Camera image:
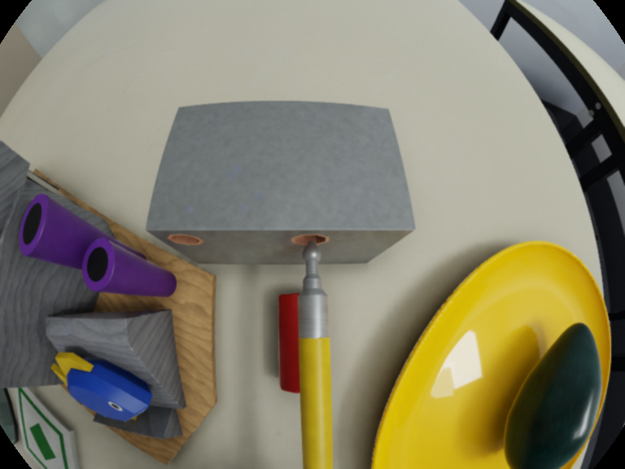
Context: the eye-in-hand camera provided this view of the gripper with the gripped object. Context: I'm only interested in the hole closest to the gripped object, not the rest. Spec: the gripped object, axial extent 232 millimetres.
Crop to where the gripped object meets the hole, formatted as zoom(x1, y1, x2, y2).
zoom(260, 210, 360, 310)
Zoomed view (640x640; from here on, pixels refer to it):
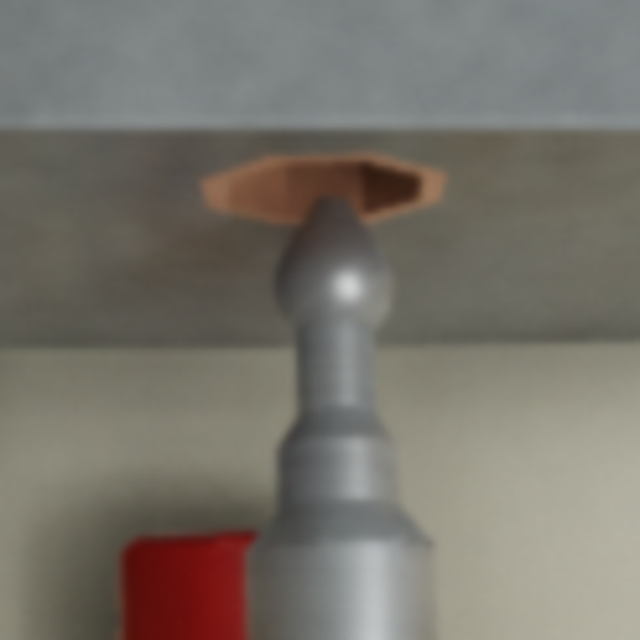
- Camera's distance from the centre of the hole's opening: 8.2 cm
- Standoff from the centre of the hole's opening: 0.6 mm
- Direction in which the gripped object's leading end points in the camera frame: [-0.03, -0.93, 0.36]
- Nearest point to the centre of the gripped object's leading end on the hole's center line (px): [324, 203]
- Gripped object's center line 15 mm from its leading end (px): [339, 496]
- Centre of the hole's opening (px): [323, 191]
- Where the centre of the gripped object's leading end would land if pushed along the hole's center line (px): [330, 188]
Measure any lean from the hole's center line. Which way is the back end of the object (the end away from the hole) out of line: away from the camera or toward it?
Toward it
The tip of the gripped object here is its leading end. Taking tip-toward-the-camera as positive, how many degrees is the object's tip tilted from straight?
-3 degrees
